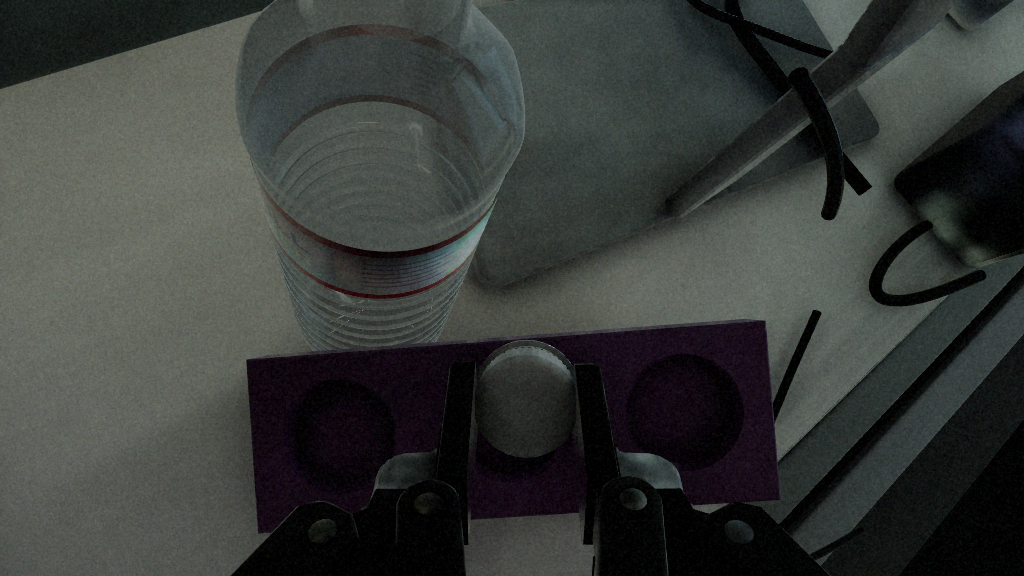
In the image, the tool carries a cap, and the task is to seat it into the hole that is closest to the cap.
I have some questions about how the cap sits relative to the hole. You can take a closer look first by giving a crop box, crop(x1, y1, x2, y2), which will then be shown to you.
crop(350, 220, 690, 560)
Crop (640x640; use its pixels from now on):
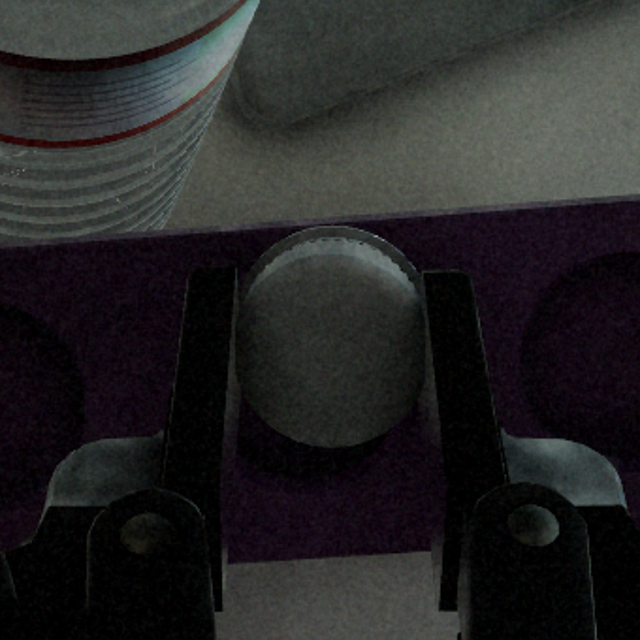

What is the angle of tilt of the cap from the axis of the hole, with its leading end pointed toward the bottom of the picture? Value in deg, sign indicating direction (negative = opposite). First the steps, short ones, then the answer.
Leading end at (333, 321)
10 mm back along its center line: (332, 340)
If it were straight, that would be at (332, 331)
The difference has a component of 8.6 px toward the bottom of the picture
At about 7.62 px/mm, that's 8.6 / 7.62 = 1.1 mm
Its tail end leans asin(1.1 / 10) = 6° that way, so its leading end points toward the top of the picture
Answer: -6

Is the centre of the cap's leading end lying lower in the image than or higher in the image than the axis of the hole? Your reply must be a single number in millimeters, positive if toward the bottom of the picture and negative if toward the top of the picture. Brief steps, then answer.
Leading end at (333, 321), hole at (301, 385)
Gap along the axis ≈ 15.1 mm
Pushed straight in, it lands at (335, 308)
Its miss has a component of 77.4 px toward the top of the picture
Scale that way ≈ 6.63 px/mm
Offset = 77.4 / 6.63 = 11.7 mm
Answer: -11.7

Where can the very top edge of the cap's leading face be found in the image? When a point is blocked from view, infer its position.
(333, 224)

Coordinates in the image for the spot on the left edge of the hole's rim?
(192, 384)

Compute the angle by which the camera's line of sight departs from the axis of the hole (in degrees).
11

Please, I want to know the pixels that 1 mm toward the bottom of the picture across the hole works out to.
6.6

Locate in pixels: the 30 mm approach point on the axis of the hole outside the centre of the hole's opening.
(291, 428)

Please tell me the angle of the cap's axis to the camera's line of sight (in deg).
14
